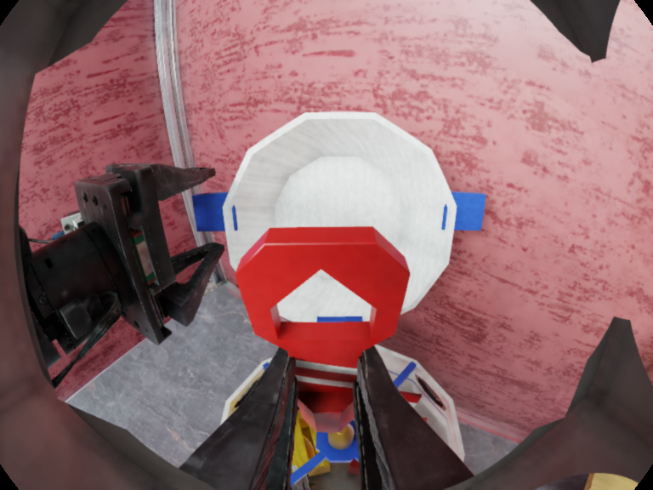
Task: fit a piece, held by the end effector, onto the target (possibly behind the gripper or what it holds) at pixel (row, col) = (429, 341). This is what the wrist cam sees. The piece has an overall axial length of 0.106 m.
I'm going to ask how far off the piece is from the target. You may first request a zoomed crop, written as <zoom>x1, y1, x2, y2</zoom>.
<zoom>280, 350, 380, 450</zoom>
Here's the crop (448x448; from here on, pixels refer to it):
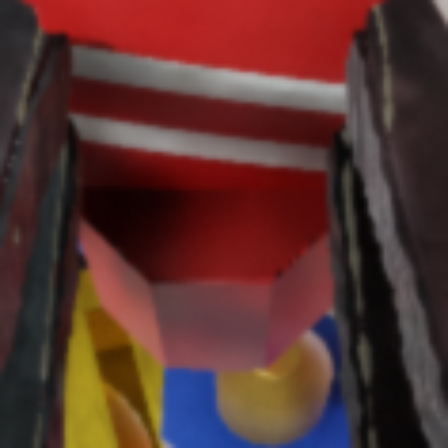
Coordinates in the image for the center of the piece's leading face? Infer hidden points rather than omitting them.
(217, 267)
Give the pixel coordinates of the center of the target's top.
(275, 354)
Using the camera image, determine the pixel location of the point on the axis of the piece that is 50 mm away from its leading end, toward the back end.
(207, 65)
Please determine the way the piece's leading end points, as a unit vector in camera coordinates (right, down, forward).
[0.02, 0.81, 0.58]
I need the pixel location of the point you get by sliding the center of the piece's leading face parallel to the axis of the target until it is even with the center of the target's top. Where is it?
(220, 348)
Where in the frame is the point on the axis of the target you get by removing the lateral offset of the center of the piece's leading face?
(283, 275)
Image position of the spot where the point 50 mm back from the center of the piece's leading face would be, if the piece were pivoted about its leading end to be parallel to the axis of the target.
(208, 63)
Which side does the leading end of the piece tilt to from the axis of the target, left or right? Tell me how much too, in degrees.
0°
